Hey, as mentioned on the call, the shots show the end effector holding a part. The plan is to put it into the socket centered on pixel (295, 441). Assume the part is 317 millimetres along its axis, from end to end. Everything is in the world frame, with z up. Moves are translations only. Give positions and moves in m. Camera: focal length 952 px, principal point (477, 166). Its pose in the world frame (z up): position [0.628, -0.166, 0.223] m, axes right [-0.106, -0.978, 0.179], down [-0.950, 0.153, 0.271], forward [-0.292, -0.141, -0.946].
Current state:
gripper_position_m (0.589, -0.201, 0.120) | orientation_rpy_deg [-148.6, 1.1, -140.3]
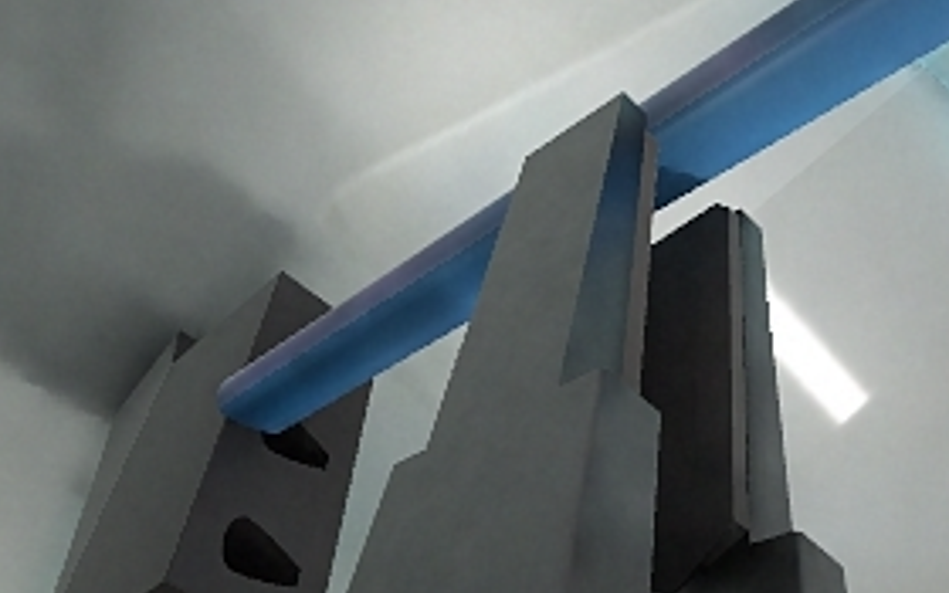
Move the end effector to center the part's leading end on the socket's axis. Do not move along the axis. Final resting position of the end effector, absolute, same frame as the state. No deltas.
(0.580, -0.209, 0.118)

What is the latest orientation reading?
[-148.6, 1.1, -140.3]
